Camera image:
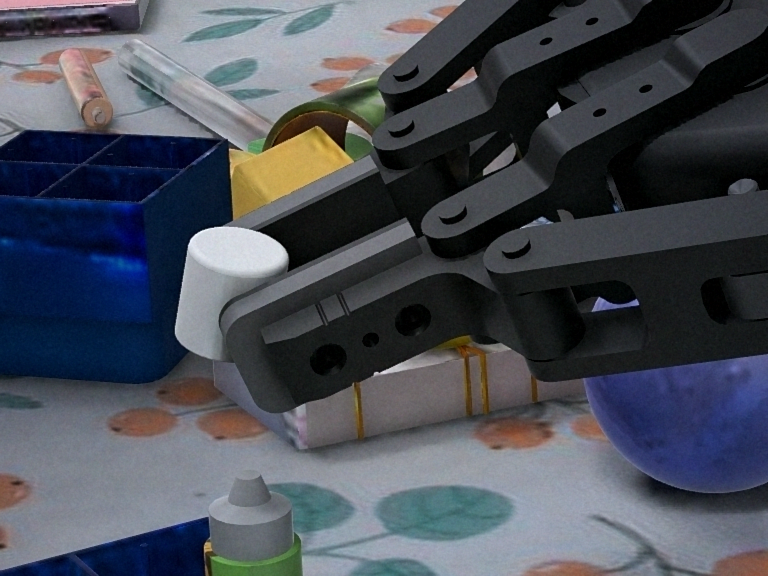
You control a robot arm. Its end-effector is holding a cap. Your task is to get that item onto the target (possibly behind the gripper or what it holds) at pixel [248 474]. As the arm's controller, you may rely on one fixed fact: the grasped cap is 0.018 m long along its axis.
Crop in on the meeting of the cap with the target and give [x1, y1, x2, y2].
[0, 130, 420, 550]
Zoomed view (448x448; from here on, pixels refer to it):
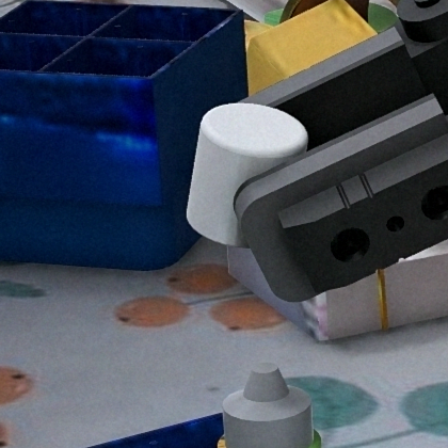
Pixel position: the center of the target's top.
(264, 367)
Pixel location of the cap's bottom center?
(239, 222)
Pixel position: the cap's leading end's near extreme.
(239, 248)
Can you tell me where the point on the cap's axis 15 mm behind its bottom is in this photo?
(252, 143)
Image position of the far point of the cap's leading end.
(239, 197)
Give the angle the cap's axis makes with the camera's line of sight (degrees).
62 degrees
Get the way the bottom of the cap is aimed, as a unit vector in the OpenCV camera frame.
[-0.17, 0.88, 0.45]
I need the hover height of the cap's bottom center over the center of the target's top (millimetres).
26.0 mm
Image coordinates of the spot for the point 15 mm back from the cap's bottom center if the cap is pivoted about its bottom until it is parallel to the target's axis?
(233, 138)
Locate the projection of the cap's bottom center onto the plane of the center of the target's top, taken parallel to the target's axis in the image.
(248, 364)
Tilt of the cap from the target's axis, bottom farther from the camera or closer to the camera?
Farther
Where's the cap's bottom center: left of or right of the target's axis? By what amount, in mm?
Left, 2.8 mm
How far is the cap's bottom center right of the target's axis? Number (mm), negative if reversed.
-2.8
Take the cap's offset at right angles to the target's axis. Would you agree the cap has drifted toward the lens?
No
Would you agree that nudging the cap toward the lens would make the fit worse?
No
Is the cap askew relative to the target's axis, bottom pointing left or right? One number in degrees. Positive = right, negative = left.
-12
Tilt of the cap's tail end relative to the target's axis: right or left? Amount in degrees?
Right, 12 degrees
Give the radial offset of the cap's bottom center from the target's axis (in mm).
3.2 mm
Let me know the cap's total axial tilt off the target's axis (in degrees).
14 degrees
